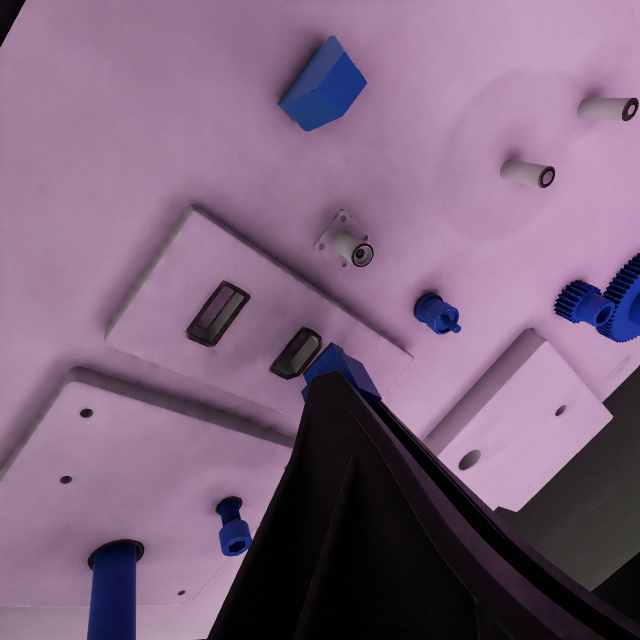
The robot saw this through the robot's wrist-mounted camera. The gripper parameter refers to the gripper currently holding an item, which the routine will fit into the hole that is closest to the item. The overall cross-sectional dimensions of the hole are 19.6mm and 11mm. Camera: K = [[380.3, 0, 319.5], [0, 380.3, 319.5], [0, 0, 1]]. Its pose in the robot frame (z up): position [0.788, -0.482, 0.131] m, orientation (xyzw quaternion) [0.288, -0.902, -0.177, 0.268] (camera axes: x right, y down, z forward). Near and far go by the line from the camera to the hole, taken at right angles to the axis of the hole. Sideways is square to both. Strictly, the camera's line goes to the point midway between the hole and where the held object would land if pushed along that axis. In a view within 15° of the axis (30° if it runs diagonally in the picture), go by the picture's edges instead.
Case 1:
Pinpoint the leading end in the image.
(324, 361)
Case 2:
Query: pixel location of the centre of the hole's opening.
(298, 355)
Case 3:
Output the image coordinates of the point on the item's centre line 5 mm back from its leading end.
(328, 370)
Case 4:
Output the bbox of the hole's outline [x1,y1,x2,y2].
[274, 331, 319, 376]
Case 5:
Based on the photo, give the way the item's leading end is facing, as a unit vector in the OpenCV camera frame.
[-0.29, -0.57, 0.77]
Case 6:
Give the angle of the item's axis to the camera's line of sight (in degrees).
46°
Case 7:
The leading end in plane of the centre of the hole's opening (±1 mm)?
no
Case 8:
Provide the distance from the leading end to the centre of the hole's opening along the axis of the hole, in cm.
0.9 cm
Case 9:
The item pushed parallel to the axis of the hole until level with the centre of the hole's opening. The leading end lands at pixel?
(314, 348)
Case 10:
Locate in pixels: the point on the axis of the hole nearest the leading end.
(306, 369)
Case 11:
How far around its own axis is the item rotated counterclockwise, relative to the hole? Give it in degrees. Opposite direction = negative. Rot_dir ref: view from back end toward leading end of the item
2
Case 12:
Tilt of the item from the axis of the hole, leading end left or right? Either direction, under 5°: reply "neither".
right
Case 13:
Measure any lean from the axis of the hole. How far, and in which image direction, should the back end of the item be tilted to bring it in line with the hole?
7° to the right
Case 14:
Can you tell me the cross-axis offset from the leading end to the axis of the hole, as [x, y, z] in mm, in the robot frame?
[4.3, 5.7, 0.0]
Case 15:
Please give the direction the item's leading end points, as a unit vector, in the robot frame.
[-0.01, -0.13, -0.99]
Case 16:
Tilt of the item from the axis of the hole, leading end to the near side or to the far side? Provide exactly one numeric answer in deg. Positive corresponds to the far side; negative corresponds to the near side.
-3
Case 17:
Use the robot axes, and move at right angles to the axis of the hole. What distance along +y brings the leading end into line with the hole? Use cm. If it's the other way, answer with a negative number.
0.6
